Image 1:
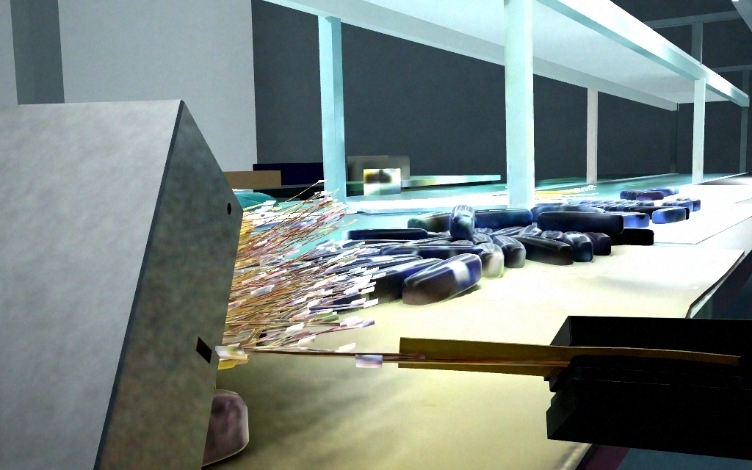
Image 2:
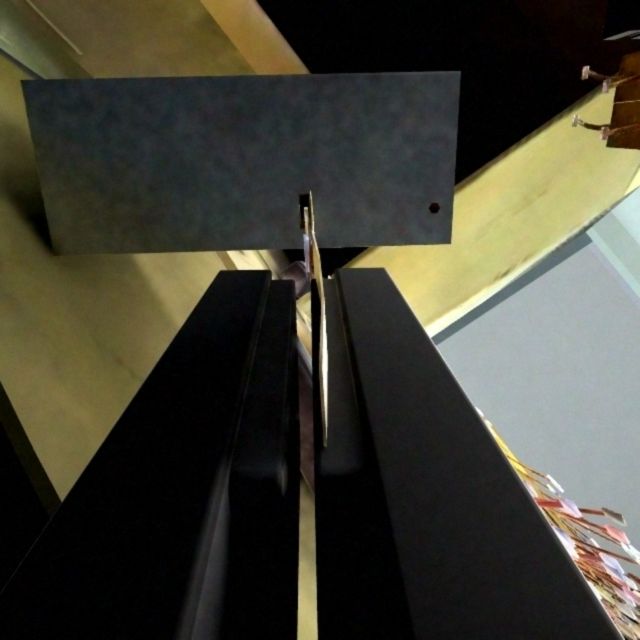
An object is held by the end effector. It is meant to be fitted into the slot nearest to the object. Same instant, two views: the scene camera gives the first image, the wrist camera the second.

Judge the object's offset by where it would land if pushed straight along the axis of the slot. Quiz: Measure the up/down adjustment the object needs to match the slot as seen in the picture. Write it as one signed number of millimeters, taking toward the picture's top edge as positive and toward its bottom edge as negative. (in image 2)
+2.0 mm
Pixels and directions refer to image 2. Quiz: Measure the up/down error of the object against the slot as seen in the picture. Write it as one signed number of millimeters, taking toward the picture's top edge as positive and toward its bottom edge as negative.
-2.0 mm
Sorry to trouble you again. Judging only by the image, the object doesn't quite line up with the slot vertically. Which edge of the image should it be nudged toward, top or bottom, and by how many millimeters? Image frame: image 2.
Top, 2.0 mm
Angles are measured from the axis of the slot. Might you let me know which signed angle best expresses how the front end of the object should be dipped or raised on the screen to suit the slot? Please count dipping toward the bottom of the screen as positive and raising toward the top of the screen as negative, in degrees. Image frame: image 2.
+5°
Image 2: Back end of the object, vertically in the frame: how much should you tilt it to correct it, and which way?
5°, up
